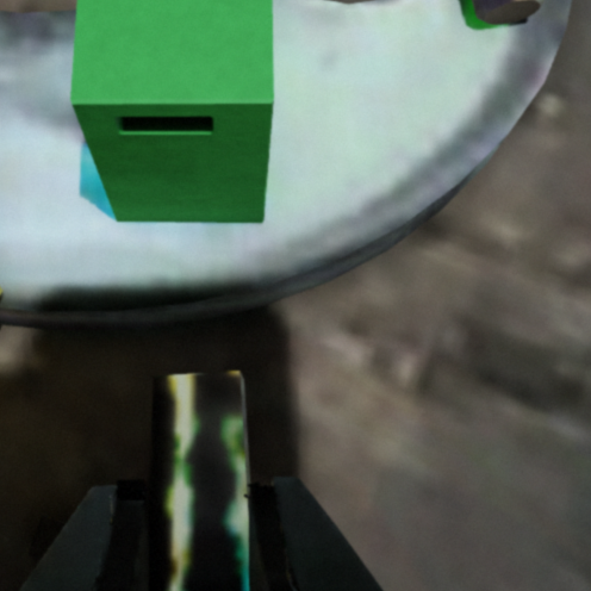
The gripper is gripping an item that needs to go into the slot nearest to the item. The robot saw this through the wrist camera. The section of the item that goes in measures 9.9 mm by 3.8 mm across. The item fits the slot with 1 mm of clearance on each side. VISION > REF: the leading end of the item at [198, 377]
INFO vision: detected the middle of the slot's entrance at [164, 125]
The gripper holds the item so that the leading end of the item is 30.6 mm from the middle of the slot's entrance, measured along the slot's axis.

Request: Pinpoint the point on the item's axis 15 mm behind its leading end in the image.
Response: [200, 523]
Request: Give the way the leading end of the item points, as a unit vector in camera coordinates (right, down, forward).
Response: [0.01, -0.85, 0.53]
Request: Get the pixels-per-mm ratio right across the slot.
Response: 8.2
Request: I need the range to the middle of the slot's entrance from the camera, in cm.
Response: 12.2 cm
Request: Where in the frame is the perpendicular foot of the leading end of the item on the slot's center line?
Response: [157, 380]
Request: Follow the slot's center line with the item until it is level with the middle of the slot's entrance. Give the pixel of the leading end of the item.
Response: [202, 117]
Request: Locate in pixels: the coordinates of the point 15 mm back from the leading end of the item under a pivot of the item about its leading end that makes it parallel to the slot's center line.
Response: [196, 526]
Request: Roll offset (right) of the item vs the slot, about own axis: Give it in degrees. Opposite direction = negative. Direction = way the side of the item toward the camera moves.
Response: -8
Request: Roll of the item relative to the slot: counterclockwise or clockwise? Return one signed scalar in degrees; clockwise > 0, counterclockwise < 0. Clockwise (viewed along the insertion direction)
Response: -8
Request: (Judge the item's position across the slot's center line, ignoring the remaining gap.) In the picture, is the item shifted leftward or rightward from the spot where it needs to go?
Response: It's shifted rightward.
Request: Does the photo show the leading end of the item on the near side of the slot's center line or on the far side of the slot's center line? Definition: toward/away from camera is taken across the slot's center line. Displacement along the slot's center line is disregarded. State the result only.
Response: Near side
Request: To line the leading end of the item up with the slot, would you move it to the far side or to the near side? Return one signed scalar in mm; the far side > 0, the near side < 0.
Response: +2.7
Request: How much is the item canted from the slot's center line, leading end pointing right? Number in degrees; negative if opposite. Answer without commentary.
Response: -1
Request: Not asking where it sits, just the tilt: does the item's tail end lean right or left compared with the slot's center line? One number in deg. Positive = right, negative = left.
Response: +1
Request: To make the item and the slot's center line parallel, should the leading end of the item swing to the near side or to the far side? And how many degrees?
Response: Near side, 10°
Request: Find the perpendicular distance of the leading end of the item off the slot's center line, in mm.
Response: 5.3 mm
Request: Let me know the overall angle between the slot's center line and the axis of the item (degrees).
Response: 10°
